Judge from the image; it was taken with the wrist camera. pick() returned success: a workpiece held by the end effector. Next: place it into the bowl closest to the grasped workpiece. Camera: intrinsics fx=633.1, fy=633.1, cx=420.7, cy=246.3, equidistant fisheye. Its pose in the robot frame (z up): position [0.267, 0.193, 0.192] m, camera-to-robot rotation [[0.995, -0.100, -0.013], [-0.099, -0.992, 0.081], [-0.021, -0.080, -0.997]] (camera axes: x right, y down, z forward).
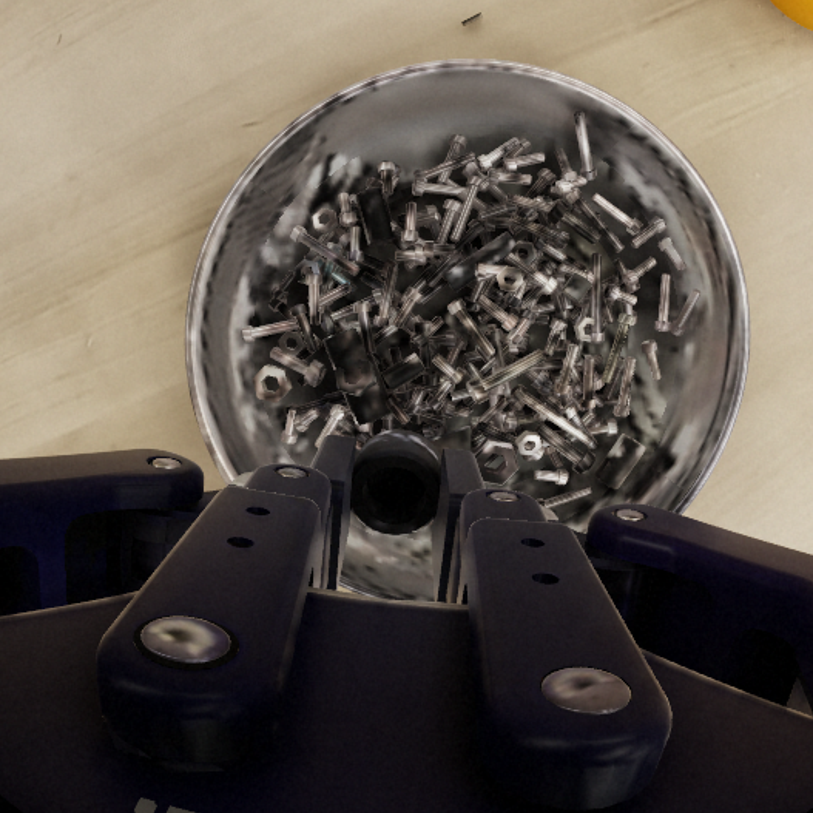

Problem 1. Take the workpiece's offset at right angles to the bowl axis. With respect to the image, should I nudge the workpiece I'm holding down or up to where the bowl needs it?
up
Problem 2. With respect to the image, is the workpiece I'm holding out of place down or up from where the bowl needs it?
down
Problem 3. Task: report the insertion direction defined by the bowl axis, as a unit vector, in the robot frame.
[0.00, 0.00, -1.00]
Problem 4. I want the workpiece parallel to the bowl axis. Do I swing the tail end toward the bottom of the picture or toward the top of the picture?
up
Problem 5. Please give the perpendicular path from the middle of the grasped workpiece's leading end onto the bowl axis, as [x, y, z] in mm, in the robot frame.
[20.9, 27.1, 0.0]
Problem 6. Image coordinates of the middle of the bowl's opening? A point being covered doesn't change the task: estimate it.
(476,345)
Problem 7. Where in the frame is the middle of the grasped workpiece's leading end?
(398,470)
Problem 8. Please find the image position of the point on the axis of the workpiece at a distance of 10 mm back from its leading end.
(396,485)
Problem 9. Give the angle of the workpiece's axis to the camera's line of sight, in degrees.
20
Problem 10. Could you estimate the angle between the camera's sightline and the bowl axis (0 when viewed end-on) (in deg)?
6
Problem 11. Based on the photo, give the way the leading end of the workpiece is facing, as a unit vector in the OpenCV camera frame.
[0.02, 0.02, 1.00]
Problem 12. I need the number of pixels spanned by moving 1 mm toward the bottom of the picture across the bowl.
4.2
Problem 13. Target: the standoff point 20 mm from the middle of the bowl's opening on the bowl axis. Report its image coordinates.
(482,352)
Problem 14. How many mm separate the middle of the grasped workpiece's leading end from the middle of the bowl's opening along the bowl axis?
Unclear when looking along the axis: probably 0 to 16 mm. A look from the side would help.
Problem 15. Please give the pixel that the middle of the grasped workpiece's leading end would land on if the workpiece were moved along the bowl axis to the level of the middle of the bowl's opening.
(400,463)
